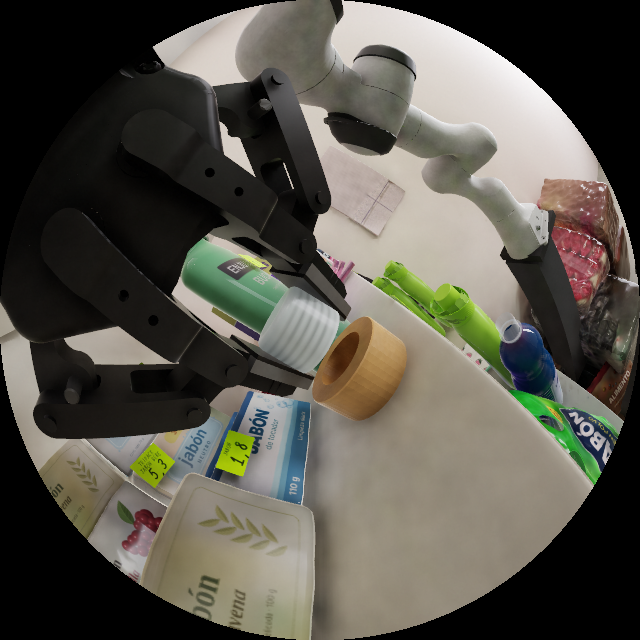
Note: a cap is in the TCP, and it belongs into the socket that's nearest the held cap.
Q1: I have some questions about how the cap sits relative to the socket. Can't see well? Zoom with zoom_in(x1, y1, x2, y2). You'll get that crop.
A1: zoom_in(240, 290, 420, 470)
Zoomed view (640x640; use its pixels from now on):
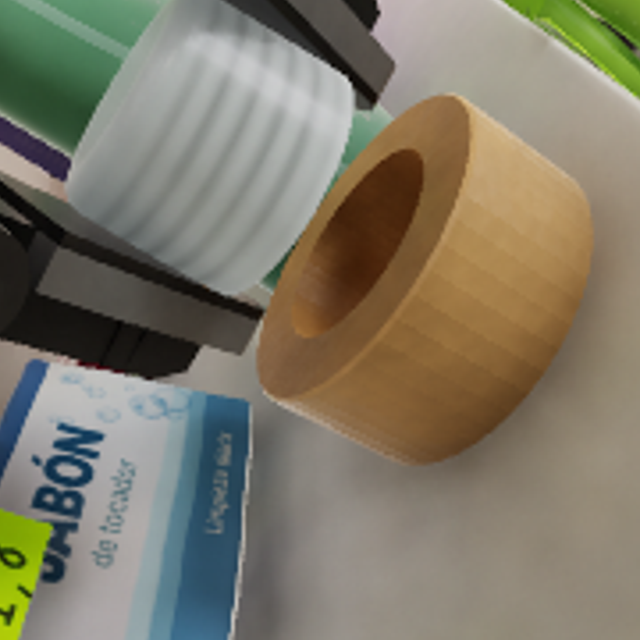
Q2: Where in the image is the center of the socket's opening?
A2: (354,240)
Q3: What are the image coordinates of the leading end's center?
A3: (279,183)
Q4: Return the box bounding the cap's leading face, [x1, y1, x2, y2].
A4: [213, 75, 355, 297]
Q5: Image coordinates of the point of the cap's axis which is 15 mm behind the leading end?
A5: (172,121)
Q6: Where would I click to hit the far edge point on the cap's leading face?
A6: (249,165)
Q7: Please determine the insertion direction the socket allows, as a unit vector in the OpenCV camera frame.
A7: [0.82, 0.55, 0.17]
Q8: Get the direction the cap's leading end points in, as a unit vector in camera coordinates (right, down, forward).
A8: [0.82, 0.50, 0.28]
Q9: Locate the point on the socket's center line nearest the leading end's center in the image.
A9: (256,178)
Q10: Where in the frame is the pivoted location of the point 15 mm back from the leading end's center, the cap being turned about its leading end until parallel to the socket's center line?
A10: (174,115)
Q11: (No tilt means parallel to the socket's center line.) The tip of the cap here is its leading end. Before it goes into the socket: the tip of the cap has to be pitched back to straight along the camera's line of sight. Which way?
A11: Toward the lens
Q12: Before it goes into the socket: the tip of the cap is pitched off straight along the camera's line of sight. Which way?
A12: Away from the lens
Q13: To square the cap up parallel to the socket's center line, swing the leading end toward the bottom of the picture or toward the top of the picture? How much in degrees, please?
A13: 3 degrees down
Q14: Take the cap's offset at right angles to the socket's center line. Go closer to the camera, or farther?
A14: Farther.
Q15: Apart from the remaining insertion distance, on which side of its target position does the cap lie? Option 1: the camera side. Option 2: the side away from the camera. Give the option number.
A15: 1
